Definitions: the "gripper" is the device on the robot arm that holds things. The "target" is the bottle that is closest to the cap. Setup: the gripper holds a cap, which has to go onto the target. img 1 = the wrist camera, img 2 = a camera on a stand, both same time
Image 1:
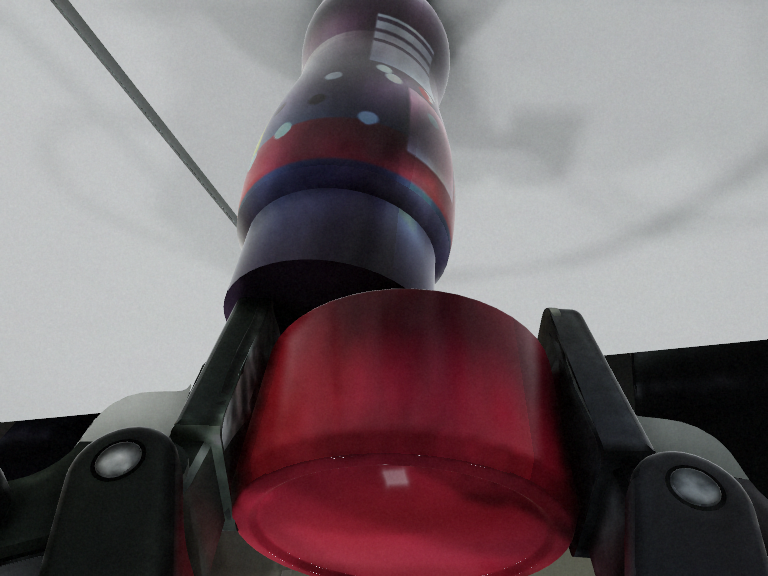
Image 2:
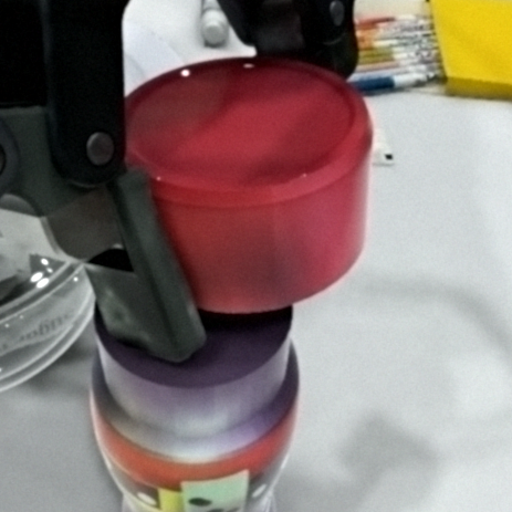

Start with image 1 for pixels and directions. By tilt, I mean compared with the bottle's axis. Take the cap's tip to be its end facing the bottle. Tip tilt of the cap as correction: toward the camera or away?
As correction, the tip should be tilted 8° toward the camera.

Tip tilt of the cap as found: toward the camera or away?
As found, the tip is tilted 8° away from the camera.

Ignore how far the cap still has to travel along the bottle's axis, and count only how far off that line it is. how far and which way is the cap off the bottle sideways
16.3 mm right

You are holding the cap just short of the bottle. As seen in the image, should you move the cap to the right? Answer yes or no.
No
